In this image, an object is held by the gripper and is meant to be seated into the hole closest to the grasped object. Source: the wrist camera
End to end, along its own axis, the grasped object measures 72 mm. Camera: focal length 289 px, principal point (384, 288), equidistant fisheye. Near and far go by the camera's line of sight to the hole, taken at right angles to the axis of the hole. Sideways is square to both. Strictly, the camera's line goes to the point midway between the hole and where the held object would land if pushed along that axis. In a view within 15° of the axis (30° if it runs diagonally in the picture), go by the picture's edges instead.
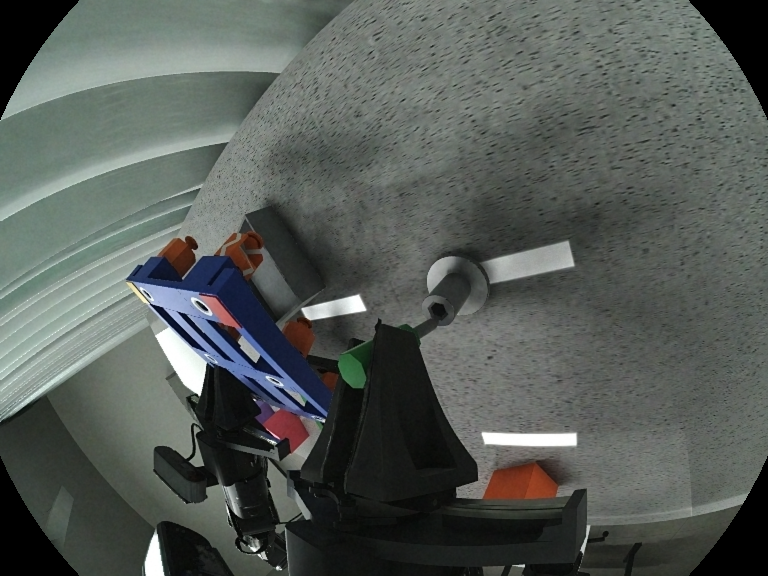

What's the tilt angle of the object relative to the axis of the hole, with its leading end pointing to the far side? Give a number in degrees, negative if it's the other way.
+7
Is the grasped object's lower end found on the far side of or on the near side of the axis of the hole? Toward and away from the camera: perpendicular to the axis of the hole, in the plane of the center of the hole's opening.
Far side
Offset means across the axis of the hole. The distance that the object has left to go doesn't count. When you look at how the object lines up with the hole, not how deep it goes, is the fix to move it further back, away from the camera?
No
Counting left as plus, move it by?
3.4 mm
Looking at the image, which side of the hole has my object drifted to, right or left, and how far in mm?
Right, 3.4 mm
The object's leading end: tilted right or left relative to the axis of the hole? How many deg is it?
12° right
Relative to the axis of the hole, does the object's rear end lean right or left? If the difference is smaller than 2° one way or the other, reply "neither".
Left
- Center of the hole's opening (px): (437, 311)
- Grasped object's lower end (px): (437, 320)
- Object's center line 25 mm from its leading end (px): (414, 334)
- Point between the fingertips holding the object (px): (379, 330)
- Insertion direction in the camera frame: [0.53, -0.43, 0.73]
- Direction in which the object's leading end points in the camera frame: [0.63, -0.21, 0.75]
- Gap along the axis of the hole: 4.5 mm
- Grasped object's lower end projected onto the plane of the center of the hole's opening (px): (440, 316)
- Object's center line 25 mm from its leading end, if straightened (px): (419, 344)
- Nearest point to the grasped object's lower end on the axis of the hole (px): (434, 314)
